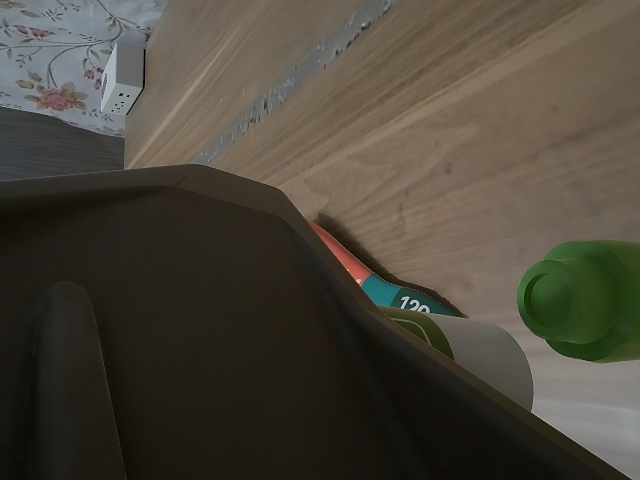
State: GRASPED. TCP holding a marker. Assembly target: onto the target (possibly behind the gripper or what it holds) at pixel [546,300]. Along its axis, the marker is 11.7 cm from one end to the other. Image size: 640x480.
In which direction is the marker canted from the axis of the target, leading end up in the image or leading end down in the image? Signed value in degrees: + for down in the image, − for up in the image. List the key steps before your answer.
Leading end at (479, 385)
10 mm back along its center line: (426, 382)
If it were straight, that would be at (422, 392)
The difference has a component of 9.5 px up in the image
At about 8.31 px/mm, that's 9.5 / 8.31 = 1.1 mm
Its back end leans asin(1.1 / 10) = 6° that way, so its leading end points down in the image
=> 6

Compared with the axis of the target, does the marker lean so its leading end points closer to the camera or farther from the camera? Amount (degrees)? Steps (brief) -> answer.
If it were straight, the marker would be seen about 44° from end-on
It's seen about 40° from end-on
Its back end leans 44 - 40 = 4° closer to the camera, so its leading end points farther from the camera
=> 4° farther

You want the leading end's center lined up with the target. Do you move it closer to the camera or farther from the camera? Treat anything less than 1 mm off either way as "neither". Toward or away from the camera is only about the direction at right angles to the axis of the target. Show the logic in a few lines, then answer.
Leading end at (479, 385), target at (546, 300)
Gap along the axis ≈ 5.1 mm
Pushed straight on, it lands at (505, 382)
Its miss has a component of 52.0 px farther from the camera
Scale that way ≈ 6.11 px/mm
Offset = 52.0 / 6.11 = 8.5 mm
=> closer

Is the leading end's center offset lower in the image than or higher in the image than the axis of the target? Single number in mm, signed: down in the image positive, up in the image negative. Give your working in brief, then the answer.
Leading end at (479, 385), target at (546, 300)
Gap along the axis ≈ 5.1 mm
Pushed straight on, it lands at (505, 382)
Its miss has a component of 79.8 px down in the image
Scale that way ≈ 7.62 px/mm
Offset = 79.8 / 7.62 = 10.5 mm
=> 10.5

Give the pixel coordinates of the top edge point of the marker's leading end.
(476, 321)

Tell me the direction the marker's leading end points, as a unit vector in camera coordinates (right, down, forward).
[0.82, 0.18, 0.54]

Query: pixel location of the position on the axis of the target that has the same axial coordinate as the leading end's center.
(520, 300)
